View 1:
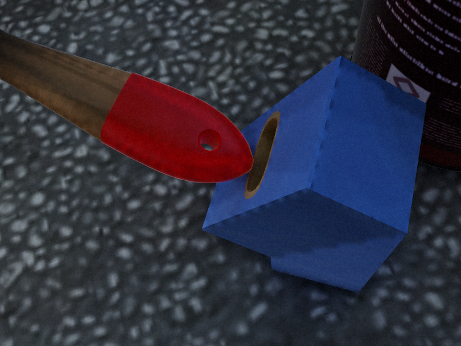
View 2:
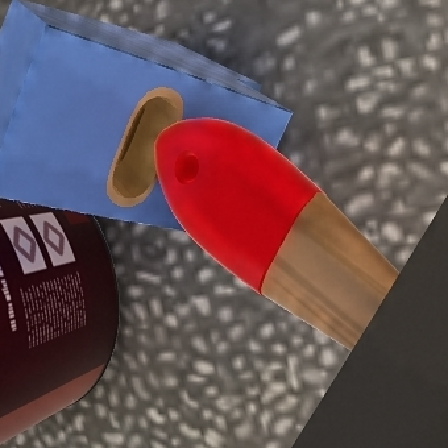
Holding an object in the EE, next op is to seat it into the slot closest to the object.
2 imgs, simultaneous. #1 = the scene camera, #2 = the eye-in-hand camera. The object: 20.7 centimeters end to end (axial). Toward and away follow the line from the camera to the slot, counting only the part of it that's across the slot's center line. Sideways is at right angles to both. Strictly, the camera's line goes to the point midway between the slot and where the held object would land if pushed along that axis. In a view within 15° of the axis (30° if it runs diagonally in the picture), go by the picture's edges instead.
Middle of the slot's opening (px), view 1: (262, 153)
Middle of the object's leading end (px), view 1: (252, 167)
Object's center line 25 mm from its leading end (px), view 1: (182, 135)
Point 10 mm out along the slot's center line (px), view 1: (235, 141)
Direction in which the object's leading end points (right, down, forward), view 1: [0.91, 0.41, 0.08]
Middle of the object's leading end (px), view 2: (164, 137)
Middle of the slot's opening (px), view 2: (144, 148)
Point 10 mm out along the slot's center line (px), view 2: (162, 164)
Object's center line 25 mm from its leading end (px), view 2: (225, 189)
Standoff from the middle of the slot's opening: 0.8 mm
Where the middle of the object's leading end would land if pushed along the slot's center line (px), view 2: (162, 135)
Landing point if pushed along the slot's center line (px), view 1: (254, 168)
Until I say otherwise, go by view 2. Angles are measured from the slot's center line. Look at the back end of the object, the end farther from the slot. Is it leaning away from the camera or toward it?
Away
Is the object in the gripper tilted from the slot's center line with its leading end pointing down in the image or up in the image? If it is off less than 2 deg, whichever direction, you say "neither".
neither
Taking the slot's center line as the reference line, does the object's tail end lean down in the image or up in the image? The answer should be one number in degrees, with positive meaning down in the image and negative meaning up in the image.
1
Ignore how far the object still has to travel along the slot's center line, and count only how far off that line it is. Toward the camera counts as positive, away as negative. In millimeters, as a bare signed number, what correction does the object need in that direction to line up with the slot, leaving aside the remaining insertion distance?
1.8
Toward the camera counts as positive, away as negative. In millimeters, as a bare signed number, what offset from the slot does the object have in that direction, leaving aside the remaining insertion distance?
-1.8
